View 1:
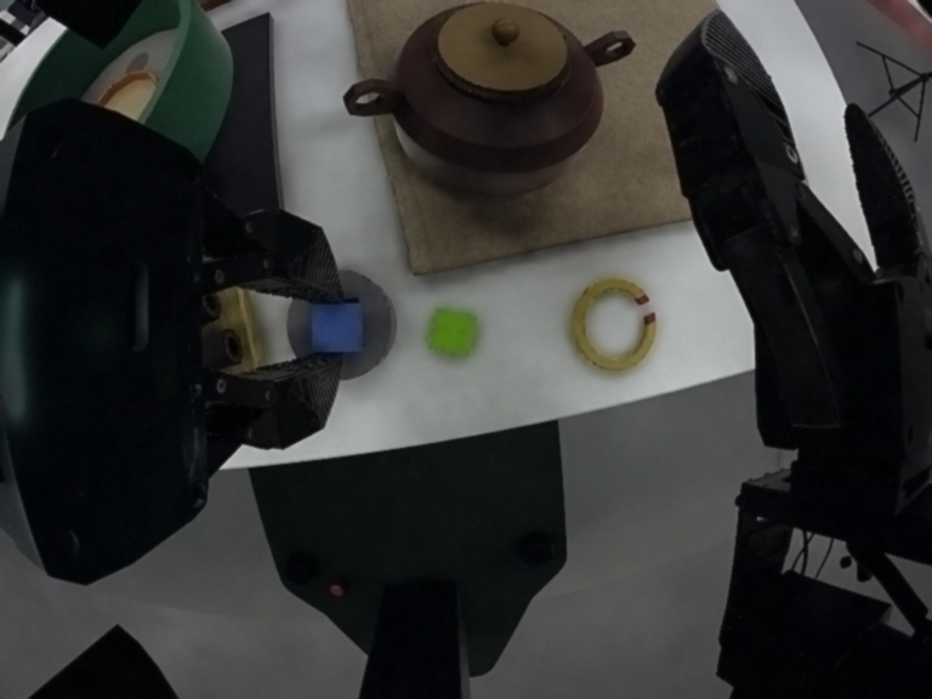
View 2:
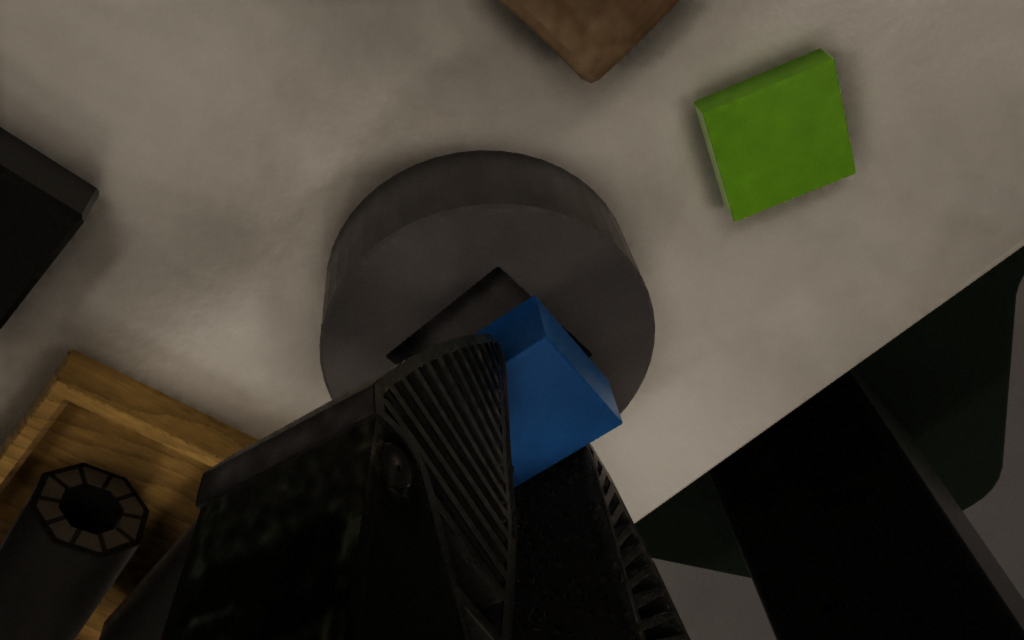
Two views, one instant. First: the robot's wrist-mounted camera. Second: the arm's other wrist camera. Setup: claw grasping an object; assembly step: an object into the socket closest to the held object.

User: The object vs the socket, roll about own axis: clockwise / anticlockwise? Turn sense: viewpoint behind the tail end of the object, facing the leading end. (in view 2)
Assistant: Clockwise

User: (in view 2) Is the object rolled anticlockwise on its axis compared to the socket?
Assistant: No

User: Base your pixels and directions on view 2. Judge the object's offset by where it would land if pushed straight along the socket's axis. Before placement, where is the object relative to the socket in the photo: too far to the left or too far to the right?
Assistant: It's too far to the right.

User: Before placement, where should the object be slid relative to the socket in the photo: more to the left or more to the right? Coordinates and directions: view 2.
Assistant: It should be slid more to the left.

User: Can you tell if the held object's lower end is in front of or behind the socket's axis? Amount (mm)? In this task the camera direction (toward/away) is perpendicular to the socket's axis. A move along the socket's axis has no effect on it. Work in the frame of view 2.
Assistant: In front, 0.1 mm
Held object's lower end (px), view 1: (340, 327)
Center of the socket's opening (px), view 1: (337, 324)
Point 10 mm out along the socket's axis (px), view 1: (332, 324)
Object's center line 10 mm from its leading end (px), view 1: (335, 328)
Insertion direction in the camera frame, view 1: [-0.05, -0.05, 1.00]
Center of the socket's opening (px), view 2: (490, 355)
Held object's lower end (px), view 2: (516, 374)
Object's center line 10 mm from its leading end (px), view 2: (524, 411)
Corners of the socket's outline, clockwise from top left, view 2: (384, 356), (498, 265), (593, 354), (484, 434)
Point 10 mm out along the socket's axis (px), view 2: (496, 390)
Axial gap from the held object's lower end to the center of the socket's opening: 6.8 mm
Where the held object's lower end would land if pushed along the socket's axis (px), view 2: (511, 351)
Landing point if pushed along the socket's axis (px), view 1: (343, 327)

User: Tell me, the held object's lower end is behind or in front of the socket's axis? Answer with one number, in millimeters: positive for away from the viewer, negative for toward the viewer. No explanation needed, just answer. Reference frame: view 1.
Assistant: -3.6

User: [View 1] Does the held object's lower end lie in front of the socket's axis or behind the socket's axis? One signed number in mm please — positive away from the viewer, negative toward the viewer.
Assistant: -3.6
